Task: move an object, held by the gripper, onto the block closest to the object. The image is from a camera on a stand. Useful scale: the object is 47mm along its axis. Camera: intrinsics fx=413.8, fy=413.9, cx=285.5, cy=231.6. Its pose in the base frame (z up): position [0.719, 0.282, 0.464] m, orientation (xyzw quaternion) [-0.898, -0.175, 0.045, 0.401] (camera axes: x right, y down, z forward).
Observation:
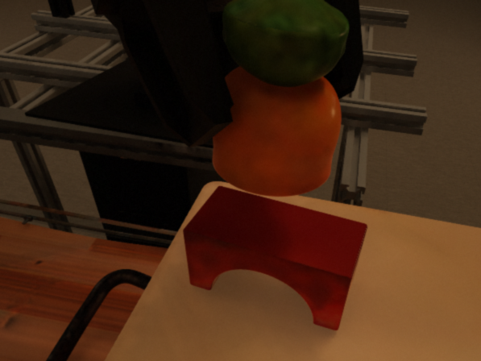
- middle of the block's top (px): x=277, y=226
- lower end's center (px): x=272, y=163
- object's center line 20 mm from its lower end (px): x=278, y=101
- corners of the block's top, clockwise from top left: x=218, y=183, x=368, y=223, x=352, y=279, x=181, y=229
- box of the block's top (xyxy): [181, 183, 368, 279]
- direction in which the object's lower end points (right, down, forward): [-0.11, 0.75, 0.65]

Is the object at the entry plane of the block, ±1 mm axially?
no
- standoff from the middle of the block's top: 27 mm
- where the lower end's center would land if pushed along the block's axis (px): x=269, y=226
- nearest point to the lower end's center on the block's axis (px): x=281, y=162

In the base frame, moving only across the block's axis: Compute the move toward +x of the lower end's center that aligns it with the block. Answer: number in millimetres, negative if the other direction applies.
3

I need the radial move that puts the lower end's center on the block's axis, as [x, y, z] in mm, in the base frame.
[2.6, 1.4, 0.0]

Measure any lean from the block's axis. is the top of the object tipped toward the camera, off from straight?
no

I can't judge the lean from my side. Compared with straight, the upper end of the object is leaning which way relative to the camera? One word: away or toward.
away

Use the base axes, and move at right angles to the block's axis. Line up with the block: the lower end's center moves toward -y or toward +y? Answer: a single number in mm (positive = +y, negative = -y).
1

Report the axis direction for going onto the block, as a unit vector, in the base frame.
[0.00, 0.00, -1.00]

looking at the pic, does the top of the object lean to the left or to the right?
right

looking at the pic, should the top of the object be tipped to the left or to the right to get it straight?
left

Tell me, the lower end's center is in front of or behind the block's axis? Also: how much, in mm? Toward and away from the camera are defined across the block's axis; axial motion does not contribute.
0 mm

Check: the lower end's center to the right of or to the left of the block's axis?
left

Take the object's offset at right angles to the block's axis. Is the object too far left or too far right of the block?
left
